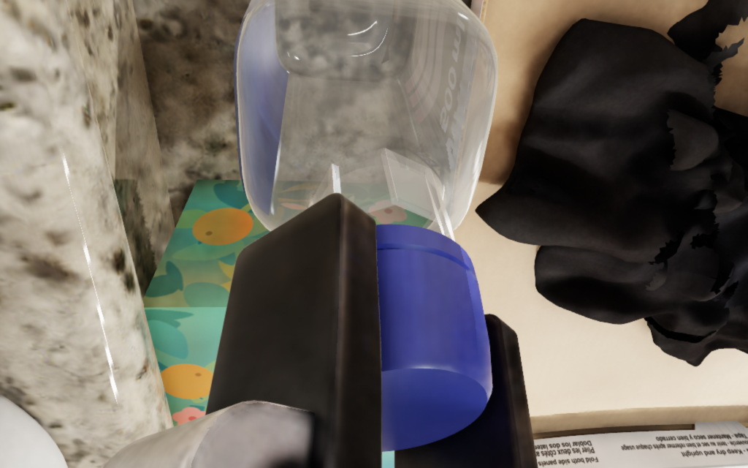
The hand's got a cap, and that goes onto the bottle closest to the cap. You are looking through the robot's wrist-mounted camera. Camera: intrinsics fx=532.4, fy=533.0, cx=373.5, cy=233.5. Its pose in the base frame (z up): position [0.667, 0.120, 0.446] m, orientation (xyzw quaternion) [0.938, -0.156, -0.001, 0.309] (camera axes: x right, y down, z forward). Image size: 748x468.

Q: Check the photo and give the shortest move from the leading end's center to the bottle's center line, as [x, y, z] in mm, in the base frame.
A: [2.3, 0.1, 0.0]

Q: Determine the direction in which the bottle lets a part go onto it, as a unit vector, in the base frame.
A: [0.00, 0.00, -1.00]

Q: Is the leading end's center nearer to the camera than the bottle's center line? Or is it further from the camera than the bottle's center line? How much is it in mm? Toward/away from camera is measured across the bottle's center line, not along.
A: 0.4 mm further

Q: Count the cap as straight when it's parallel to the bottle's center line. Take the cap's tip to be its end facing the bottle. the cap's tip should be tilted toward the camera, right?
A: no

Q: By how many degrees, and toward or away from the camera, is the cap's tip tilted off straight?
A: 11 degrees, toward the camera.

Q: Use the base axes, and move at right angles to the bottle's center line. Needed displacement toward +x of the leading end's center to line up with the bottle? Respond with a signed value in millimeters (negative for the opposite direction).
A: 2.3

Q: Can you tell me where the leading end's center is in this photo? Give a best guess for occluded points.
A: [376, 287]

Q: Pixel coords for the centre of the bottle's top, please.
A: [385, 262]

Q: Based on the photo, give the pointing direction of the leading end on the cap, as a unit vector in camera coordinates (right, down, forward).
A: [-0.12, -0.73, 0.68]

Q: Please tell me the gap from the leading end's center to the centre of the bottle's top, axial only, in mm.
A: 5.3

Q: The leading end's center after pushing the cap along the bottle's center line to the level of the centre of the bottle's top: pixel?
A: [373, 266]
